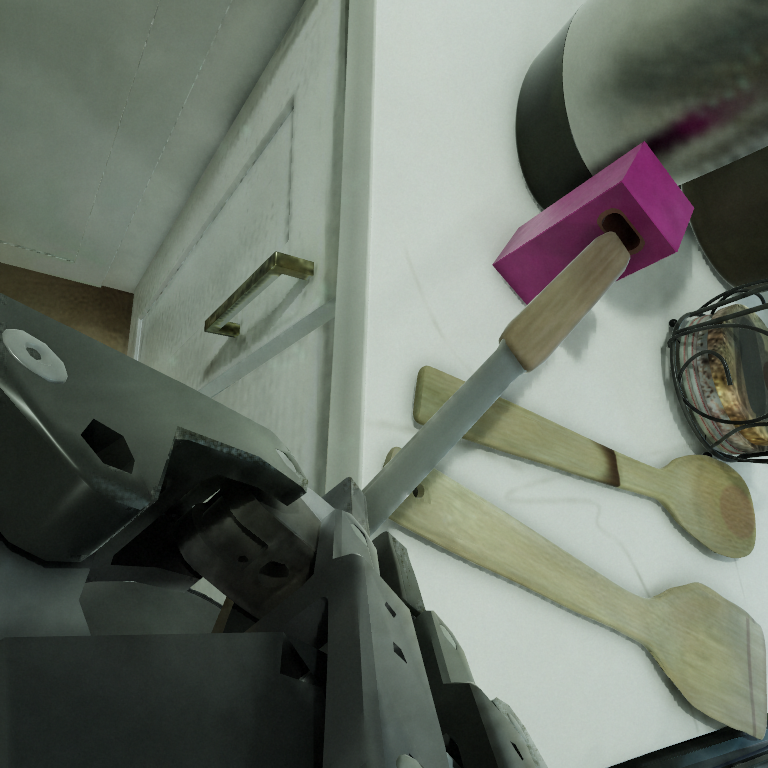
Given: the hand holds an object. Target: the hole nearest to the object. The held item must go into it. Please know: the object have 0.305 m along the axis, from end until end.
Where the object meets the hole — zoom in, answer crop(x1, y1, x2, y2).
crop(520, 190, 680, 350)
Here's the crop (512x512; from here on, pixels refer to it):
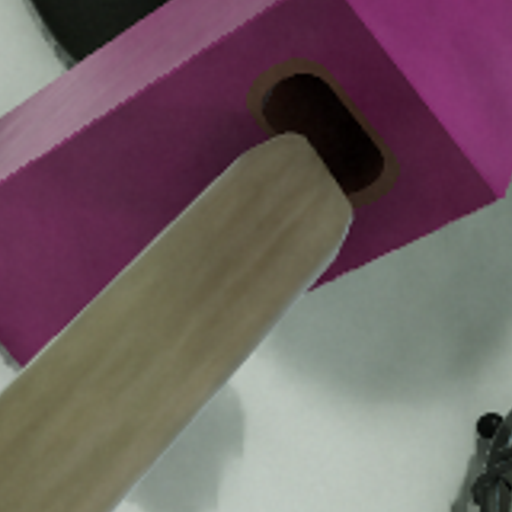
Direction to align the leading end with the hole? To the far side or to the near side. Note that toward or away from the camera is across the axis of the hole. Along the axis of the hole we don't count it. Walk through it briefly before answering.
Leading end at (312, 180), hole at (322, 135)
Gap along the axis ≈ 5.7 mm
Pushed straight in, it lands at (322, 159)
Its miss has a component of 22.4 px to the far side
Scale that way ≈ 6.34 px/mm
Offset = 22.4 / 6.34 = 3.5 mm
So: near side
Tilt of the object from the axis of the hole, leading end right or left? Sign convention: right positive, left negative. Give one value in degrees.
9
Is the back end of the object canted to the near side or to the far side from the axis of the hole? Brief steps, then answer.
Leading end at (312, 180)
50 mm back along its center line: (157, 342)
If it were straight, that would be at (207, 388)
The difference has a component of 19.3 px to the near side
At about 6.27 px/mm, that's 19.3 / 6.27 = 3.1 mm
Its back end leans asin(3.1 / 50) = 4° that way, so its leading end points to the far side
So: near side
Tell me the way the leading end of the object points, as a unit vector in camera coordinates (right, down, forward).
[0.63, -0.55, 0.55]
